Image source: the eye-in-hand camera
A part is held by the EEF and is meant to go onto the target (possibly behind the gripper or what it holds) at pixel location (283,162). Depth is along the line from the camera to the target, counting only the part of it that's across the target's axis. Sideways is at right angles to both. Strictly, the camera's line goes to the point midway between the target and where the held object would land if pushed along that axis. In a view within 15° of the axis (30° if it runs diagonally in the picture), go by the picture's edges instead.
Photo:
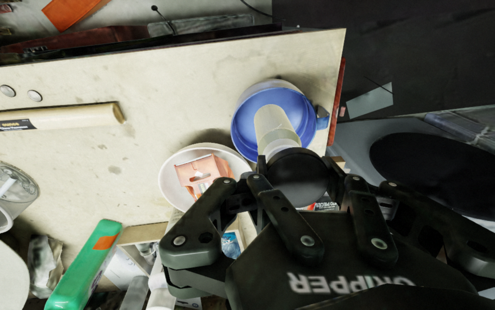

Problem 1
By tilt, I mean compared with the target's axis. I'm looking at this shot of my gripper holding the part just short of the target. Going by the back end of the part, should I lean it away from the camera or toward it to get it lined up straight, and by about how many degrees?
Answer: Away from the camera, 11°

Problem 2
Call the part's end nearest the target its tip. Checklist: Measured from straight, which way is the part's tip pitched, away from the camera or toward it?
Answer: The tip is pitched 11° away from the camera.

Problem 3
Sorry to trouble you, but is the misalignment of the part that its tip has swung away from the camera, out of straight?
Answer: Yes

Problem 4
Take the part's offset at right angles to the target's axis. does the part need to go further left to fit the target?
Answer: yes

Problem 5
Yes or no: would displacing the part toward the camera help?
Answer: No

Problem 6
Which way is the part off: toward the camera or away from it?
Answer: Toward the camera, 10 mm.

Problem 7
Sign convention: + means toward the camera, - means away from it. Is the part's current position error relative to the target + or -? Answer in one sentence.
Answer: The error is +.
